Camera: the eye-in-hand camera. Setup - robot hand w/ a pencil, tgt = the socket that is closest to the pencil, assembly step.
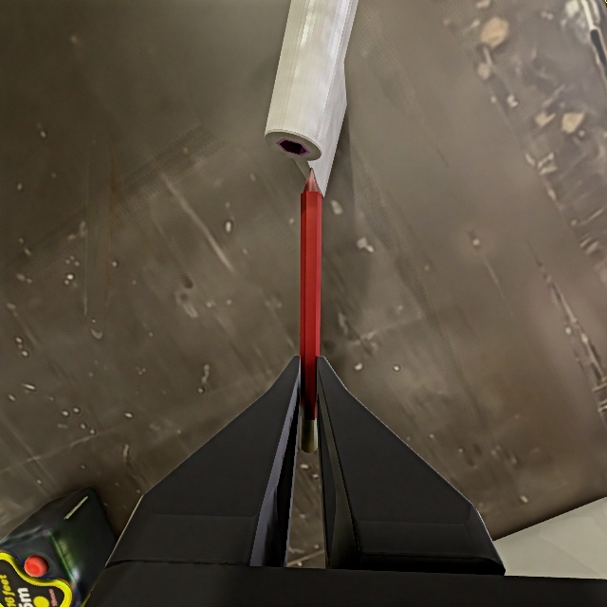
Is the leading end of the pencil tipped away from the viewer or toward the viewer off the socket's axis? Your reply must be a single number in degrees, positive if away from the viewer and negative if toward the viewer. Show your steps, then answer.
If it were straight, the pencil would be seen about 72° from end-on
It's seen about 70° from end-on
Its tail end leans 72 - 70 = 2° toward the viewer, so its leading end points away from the viewer
Answer: 2

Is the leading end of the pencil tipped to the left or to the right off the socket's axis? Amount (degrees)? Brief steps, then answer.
Leading end at [311, 167]
50 mm back along its center line: [310, 294]
If it were straight, that would be at [282, 290]
The difference has a component of 27.1 px to the right
At about 2.38 px/mm, that's 27.1 / 2.38 = 11.4 mm
Its tail end leans asin(11.4 / 50) = 13° that way, so its leading end points to the left
Answer: Left, 13°

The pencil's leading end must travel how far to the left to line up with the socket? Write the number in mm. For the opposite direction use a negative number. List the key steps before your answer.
Leading end at [311, 167], socket at [293, 147]
Gap along the axis ≈ 2.6 mm
Pushed straight in, it lands at [313, 160]
Its miss has a component of 22.3 px to the right
Scale that way ≈ 2.69 px/mm
Offset = 22.3 / 2.69 = 8.3 mm
Answer: 8.3

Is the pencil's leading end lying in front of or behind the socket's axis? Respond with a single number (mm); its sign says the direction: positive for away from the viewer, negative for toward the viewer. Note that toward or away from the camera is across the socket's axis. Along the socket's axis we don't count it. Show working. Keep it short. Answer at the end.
Leading end at [311, 167], socket at [293, 147]
Gap along the axis ≈ 2.6 mm
Pushed straight in, it lands at [313, 160]
Its miss has a component of 6.1 px away from the viewer
Scale that way ≈ 1.05 px/mm
Offset = 6.1 / 1.05 = 5.8 mm
Answer: 5.8

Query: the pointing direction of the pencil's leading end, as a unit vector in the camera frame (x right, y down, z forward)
[0.01, -0.99, -0.13]

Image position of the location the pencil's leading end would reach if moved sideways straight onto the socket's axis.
[291, 155]
